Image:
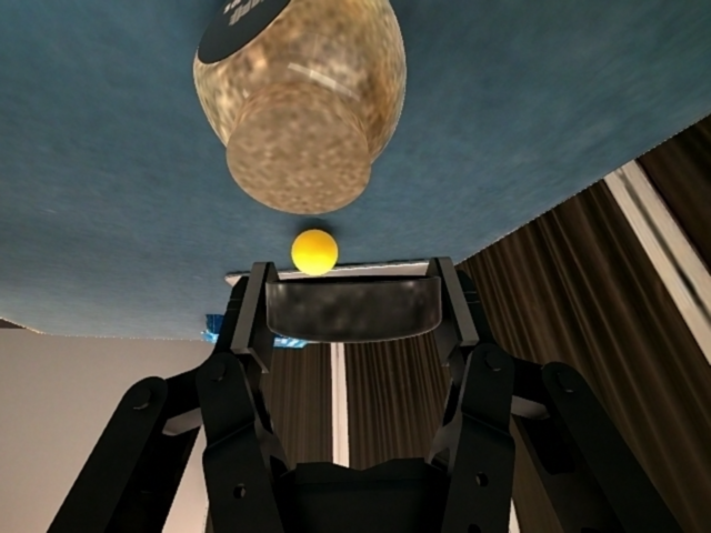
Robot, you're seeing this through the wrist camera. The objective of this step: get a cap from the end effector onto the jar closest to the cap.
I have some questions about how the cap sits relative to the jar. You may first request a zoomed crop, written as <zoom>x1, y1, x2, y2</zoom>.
<zoom>170, 40, 560, 430</zoom>
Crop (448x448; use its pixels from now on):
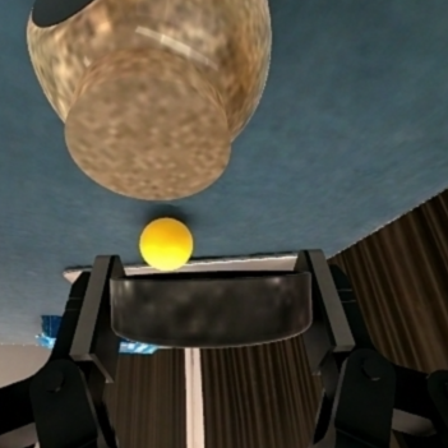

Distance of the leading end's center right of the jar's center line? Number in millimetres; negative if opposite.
20

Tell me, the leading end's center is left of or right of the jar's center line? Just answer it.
right

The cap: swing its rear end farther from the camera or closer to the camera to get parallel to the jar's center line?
closer

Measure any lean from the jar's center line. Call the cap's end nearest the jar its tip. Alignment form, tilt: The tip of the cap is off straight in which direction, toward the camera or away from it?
The tip is off straight by 25.4° toward the camera.

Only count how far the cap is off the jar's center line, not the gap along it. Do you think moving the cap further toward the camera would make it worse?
No

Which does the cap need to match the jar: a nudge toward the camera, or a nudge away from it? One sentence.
It needs a nudge toward the camera.

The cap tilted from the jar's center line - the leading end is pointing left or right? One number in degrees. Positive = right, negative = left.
-1.0

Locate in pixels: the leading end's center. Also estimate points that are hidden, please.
(210, 273)

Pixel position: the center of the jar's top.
(151, 152)

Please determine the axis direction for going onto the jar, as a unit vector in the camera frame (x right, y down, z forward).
[-0.05, -0.90, 0.43]

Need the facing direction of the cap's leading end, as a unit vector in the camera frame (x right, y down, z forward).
[-0.03, -1.00, 0.00]

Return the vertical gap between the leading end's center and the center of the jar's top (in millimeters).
38 mm

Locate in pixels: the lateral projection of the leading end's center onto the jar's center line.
(147, 253)

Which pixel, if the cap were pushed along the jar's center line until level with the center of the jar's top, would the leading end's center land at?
(206, 183)
